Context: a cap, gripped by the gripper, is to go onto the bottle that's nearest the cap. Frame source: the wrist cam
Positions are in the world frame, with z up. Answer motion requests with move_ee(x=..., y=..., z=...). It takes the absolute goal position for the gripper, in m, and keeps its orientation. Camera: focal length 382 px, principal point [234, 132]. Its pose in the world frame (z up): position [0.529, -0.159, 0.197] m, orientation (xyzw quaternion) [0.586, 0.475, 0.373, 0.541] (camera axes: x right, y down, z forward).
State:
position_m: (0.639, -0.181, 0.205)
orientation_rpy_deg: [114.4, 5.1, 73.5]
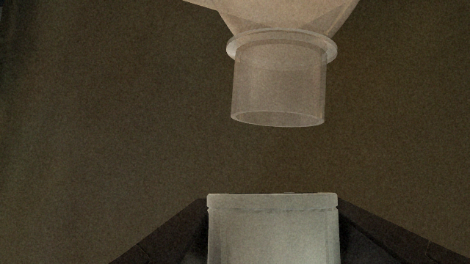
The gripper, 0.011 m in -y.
move_ee(x=0.639, y=-0.192, z=0.205)
